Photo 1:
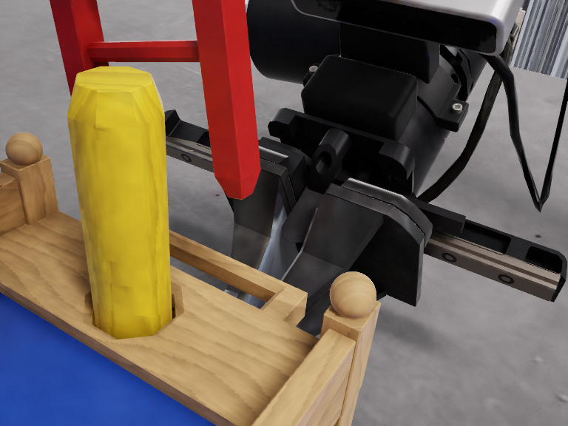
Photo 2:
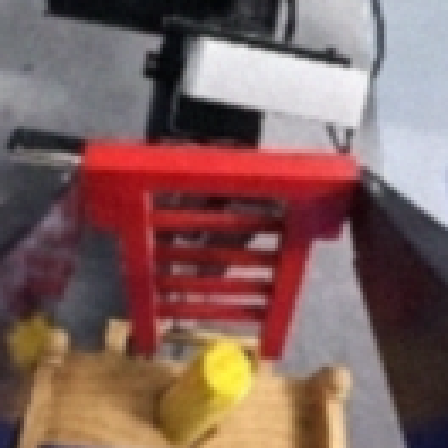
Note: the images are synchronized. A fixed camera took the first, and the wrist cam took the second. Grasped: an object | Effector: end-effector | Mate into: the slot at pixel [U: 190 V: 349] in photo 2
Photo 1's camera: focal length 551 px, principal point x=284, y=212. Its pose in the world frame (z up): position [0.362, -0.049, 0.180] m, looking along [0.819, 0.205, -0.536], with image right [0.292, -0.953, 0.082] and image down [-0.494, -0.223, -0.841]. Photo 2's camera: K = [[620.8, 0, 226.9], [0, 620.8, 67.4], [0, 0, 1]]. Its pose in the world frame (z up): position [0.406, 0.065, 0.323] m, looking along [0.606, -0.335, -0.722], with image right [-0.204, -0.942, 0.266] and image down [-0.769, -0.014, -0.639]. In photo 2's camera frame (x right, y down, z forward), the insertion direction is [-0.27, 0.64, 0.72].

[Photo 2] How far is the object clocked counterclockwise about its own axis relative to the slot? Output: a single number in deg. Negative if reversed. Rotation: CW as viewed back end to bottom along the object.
0
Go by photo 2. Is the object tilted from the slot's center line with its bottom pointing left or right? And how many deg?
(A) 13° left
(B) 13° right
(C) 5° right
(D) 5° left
B
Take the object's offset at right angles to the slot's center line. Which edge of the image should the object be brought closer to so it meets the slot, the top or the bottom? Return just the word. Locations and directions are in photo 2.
top
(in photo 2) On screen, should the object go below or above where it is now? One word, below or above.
above
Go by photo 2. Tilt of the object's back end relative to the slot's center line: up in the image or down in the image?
Up
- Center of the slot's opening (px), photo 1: x=192, y=259
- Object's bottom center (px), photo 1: x=169, y=185
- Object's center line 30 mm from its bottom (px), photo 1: x=147, y=46
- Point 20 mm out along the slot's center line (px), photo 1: x=191, y=193
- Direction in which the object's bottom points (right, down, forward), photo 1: [0.07, 0.92, 0.38]
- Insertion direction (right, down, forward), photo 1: [-0.08, 0.84, 0.54]
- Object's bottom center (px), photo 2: x=208, y=351
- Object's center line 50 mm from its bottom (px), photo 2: x=213, y=277
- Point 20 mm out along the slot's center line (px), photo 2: x=203, y=331
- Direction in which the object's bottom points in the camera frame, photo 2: [-0.05, 0.72, 0.70]
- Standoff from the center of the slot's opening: 26.3 mm
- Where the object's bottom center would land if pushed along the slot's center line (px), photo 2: x=190, y=374
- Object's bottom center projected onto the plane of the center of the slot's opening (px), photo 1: x=172, y=276
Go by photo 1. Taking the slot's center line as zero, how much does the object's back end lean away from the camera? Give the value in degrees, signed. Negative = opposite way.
11
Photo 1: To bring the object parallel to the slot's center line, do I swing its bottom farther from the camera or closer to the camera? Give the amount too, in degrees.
Farther, 11°
